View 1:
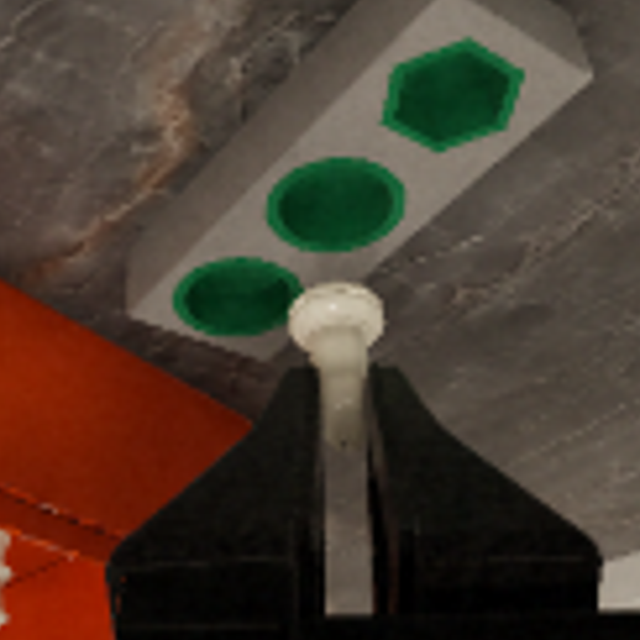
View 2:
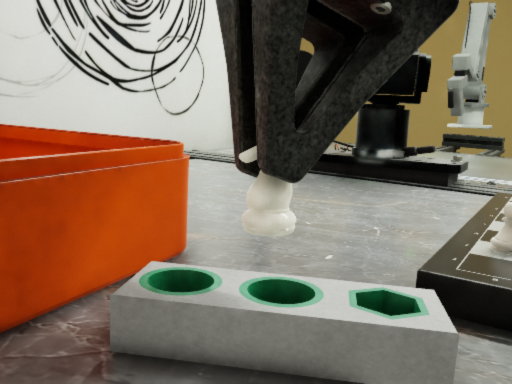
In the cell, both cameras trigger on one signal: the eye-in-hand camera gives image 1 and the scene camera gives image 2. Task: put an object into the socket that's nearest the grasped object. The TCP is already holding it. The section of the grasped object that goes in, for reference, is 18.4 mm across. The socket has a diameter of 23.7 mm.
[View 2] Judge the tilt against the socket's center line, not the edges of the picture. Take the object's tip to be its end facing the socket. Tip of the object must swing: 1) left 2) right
1
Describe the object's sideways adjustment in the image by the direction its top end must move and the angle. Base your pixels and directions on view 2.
Right, 2°
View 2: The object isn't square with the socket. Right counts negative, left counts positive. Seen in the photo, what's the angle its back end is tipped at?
2°
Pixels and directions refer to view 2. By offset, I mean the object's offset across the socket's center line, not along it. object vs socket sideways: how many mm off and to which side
5.7 mm, left
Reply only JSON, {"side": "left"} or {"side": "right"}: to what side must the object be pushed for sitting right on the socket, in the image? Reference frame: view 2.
{"side": "right"}
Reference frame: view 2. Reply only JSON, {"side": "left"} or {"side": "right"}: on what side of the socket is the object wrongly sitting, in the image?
{"side": "left"}
